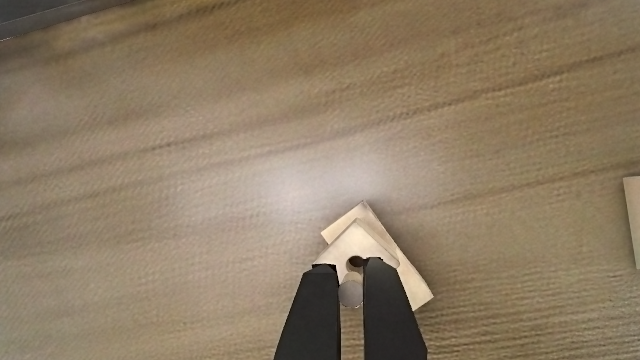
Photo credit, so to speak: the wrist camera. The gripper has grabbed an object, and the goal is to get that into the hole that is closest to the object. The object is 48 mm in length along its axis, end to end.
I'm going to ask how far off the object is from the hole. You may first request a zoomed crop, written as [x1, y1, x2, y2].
[300, 220, 400, 320]
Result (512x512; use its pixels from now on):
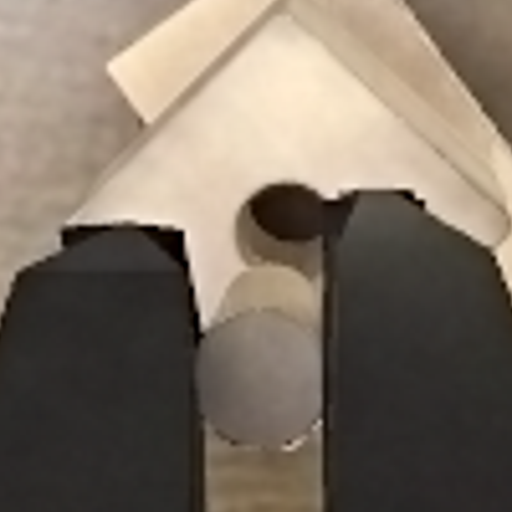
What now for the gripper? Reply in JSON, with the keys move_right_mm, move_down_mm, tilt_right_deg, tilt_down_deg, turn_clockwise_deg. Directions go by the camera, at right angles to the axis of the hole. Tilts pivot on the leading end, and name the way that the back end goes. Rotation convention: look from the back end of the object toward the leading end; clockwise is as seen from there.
{"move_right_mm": 1.3, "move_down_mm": -6.4, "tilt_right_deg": -2, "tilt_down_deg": 9, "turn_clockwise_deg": 0}
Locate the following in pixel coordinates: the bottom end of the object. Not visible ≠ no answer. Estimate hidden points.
(270, 317)
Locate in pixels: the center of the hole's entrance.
(287, 234)
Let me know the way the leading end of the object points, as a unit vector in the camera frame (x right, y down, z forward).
[0.10, 0.17, 0.98]
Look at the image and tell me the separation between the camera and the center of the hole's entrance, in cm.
19.1 cm
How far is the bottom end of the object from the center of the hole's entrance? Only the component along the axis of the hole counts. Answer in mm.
Can't tell exactly from nearly end-on: probably 0 to 15 mm. A side view would help.
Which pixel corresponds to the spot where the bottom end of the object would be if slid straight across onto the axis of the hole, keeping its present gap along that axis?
(285, 245)
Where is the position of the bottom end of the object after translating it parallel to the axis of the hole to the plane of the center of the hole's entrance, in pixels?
(272, 304)
